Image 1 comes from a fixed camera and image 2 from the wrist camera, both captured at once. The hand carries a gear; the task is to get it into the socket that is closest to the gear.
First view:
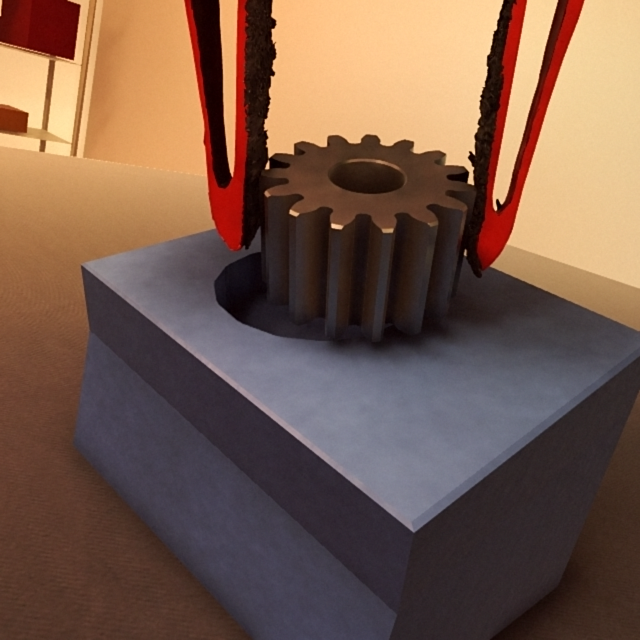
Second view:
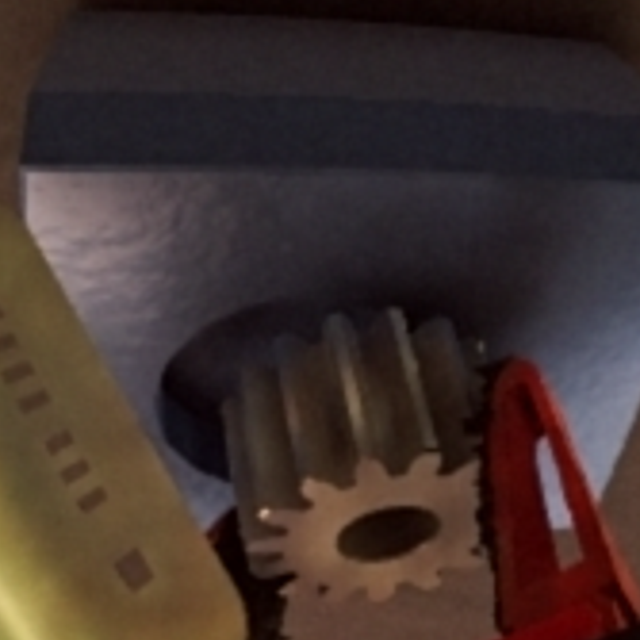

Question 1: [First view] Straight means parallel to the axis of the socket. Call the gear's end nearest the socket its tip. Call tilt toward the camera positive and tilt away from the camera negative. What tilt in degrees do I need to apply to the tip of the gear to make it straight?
+7.5°

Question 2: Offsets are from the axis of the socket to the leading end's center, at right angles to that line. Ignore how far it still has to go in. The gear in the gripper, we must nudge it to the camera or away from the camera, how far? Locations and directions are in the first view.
Away from the camera, 2 mm.

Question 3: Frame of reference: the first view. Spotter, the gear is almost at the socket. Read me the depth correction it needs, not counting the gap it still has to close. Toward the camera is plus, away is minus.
-2 mm

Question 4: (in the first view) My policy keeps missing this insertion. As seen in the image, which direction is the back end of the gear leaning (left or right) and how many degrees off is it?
Left, 1.6 degrees

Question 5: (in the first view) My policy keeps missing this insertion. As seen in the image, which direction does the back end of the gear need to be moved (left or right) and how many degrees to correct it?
Right, 1.6 degrees

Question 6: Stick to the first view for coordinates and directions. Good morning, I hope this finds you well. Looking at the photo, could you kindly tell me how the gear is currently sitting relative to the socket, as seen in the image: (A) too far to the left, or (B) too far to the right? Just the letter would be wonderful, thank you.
B

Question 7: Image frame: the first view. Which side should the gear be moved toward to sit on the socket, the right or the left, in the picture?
left
